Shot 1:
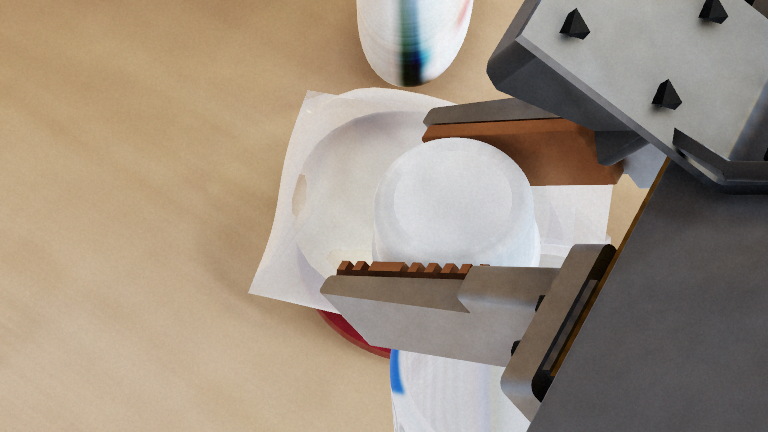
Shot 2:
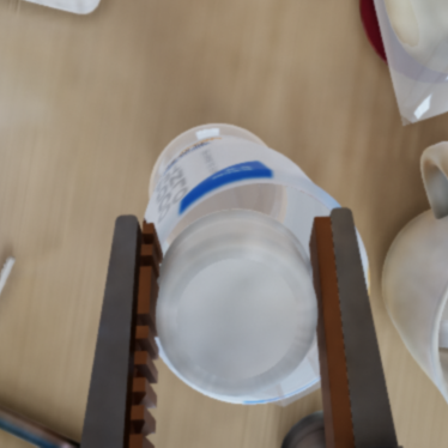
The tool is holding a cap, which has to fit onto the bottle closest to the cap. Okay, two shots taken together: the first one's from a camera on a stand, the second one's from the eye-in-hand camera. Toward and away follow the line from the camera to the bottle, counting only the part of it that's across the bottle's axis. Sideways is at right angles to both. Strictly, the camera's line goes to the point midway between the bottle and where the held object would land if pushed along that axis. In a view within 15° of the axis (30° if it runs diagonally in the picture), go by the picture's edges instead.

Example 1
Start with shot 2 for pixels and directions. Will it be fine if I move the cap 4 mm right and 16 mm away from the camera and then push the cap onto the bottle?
Not yet. Tilt the cap's tail end 4.7° right, pivoting on its leading end. Then make that move, and slide it straight on.
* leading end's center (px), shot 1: [456, 250]
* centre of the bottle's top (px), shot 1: [547, 254]
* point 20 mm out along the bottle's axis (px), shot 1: [550, 187]
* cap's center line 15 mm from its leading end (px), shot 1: [453, 205]
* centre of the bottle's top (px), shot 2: [281, 345]
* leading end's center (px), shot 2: [235, 286]
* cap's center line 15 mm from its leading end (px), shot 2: [237, 314]
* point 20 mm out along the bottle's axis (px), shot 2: [300, 390]
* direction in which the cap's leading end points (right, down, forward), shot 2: [-0.06, 0.00, 1.00]
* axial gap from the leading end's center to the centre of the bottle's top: 4 mm
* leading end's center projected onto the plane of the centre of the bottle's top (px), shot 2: [233, 280]
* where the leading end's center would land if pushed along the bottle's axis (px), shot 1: [456, 264]
